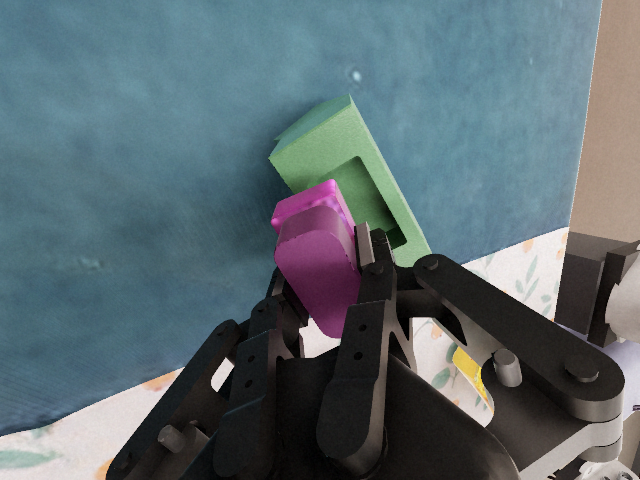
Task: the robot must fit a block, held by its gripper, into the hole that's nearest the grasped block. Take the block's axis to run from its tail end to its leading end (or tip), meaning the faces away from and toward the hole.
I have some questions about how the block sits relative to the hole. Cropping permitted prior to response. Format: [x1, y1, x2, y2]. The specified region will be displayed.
[210, 60, 490, 340]
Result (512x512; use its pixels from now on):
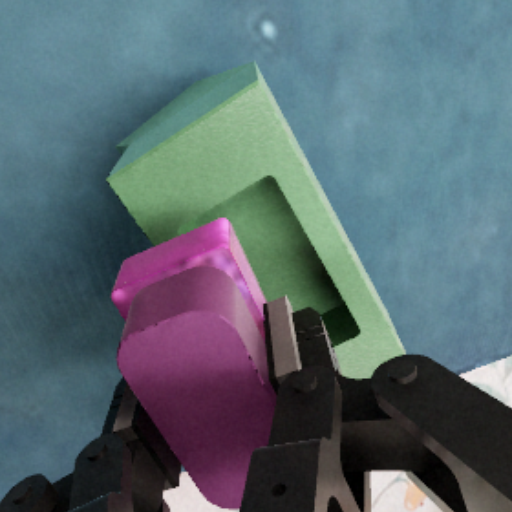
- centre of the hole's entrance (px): (273, 283)
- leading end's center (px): (220, 330)
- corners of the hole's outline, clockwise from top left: (175, 229), (271, 172), (363, 333), (274, 374)
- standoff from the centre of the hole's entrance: 26.7 mm
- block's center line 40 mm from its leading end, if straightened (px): (215, 419)

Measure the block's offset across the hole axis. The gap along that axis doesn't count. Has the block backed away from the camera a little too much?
Yes

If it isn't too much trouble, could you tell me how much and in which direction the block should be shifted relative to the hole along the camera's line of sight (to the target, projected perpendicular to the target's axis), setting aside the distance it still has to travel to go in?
1.1 mm toward the camera

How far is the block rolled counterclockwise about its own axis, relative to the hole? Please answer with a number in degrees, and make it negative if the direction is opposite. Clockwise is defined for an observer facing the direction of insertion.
-7.2

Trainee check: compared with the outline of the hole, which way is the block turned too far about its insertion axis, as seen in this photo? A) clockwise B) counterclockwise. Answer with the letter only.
A

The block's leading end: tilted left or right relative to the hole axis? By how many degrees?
left, 1.0 degrees

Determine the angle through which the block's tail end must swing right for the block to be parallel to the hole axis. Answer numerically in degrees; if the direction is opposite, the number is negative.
-1.0

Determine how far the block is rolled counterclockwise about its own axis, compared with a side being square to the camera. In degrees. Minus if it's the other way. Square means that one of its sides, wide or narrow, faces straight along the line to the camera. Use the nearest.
25.3
